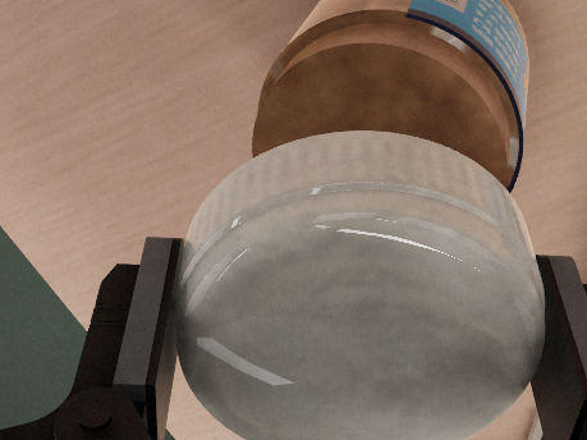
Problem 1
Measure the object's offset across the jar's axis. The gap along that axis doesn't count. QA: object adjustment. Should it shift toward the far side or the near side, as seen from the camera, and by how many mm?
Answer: Near side, 2.4 mm
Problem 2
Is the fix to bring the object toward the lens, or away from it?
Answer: Toward the lens, 2.4 mm.
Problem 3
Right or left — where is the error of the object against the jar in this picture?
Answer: Right
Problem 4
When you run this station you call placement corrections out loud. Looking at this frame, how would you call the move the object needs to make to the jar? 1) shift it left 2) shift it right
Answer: 1
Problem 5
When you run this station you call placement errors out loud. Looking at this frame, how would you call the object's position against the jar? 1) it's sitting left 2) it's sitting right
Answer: 2
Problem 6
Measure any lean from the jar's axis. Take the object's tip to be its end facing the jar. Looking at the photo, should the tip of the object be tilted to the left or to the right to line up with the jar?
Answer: To the right.
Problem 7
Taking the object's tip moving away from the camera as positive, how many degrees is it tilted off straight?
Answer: -5°
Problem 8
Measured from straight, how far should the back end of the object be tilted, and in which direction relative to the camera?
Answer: 5°, toward the camera
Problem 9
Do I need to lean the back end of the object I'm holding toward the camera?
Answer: Yes.
